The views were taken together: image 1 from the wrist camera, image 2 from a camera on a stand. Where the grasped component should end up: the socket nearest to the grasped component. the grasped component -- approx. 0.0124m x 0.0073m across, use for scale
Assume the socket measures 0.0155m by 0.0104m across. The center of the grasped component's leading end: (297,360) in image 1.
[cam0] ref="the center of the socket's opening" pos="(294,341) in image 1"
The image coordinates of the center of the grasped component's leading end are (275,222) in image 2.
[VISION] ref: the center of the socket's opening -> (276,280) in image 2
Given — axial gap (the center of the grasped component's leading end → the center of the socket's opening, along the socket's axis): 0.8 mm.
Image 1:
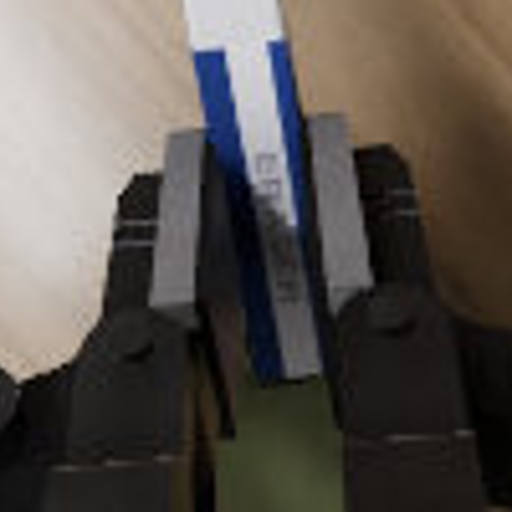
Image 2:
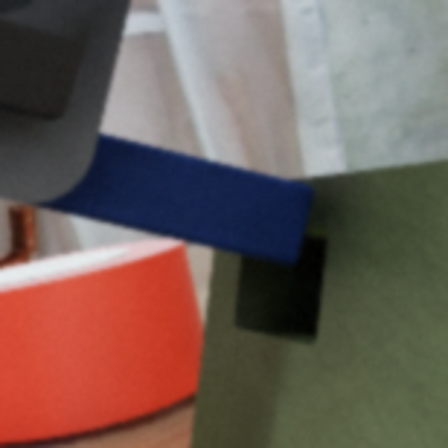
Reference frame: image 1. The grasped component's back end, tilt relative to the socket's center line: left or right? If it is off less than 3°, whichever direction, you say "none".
none

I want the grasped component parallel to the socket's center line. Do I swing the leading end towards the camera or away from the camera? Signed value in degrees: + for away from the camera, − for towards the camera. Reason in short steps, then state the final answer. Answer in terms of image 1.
If it were straight, the grasped component would be seen about 51° from end-on
It's seen about 46° from end-on
Its back end leans 51 - 46 = 5° towards the camera, so its leading end points away from the camera
Final answer: -5

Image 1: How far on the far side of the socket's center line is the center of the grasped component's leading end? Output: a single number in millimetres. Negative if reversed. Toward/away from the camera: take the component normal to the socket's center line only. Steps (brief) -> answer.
Image 1: leading end at (297,360), socket at (294,341)
Image 2: leading end at (275,222), socket at (276,280)
Let g be the gap along the axis, d the offset away from image 1's camera, and s the offset to the right in image 1
s ≈ -0.1 mm
In image 1 it looks -2.7 mm out along the axis: 0.78 g + 0.63 d = -2.7
In image 2 it looks -5.3 mm across the axis (down is positive): 1.0 d + 0.03 s = -5.3
Solving: g = 0.8 mm, d = -5.3 mm
Final answer: -5.3

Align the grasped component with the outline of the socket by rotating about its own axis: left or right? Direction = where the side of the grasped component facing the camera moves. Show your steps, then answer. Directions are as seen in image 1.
Across its leading end, its midline runs from (256,363) to (339,356)
Matched to the socket, that would run from (256,366) to (338,353)
So it's rolled about 5° left
Final answer: right
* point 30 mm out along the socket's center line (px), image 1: (264,176)
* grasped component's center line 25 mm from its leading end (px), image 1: (274,229)
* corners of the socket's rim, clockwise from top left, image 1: (242,328), (340,312), (349,355), (247,371)
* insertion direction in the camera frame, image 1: [0.19, 0.90, 0.40]
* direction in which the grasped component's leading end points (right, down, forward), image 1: [0.18, 0.86, 0.47]
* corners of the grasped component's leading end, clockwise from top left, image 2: (254,183), (318,186), (299,268), (237,253)
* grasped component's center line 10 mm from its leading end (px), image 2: (175,198)
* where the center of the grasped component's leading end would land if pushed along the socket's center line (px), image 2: (283,223)
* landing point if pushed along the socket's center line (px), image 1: (298,364)
